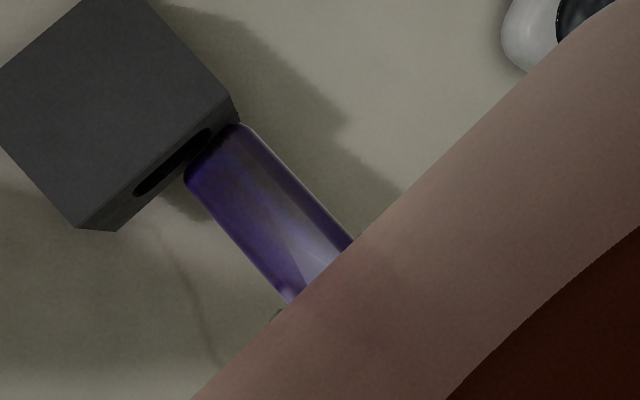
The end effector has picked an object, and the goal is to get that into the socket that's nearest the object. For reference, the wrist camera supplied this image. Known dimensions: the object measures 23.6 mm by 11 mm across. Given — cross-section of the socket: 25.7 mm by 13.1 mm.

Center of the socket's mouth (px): (173, 162)
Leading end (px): (209, 146)
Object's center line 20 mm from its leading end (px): (256, 199)
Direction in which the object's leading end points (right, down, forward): [-0.66, -0.71, 0.22]
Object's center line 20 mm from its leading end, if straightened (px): (258, 200)
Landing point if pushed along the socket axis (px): (207, 144)

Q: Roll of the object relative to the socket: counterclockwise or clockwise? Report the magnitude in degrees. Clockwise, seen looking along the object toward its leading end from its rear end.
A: 14° counterclockwise

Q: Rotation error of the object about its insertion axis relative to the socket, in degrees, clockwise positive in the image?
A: -14

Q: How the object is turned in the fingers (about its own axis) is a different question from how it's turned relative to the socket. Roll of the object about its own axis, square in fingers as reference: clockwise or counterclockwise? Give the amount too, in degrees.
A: 1° counterclockwise

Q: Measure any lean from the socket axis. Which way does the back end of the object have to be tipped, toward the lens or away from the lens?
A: Away from the lens

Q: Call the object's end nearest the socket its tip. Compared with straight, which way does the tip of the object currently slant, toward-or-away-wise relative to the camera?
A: Away from the camera

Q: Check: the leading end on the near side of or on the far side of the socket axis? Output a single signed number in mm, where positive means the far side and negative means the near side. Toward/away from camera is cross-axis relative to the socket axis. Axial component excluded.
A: +10.1

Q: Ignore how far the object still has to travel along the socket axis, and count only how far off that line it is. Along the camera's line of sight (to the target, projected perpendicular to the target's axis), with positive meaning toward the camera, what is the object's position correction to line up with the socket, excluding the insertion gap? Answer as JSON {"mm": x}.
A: {"mm": 10.1}

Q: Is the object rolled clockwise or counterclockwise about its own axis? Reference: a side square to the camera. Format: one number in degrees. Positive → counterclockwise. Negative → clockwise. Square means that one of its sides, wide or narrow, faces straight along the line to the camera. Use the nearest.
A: +13
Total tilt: 11°
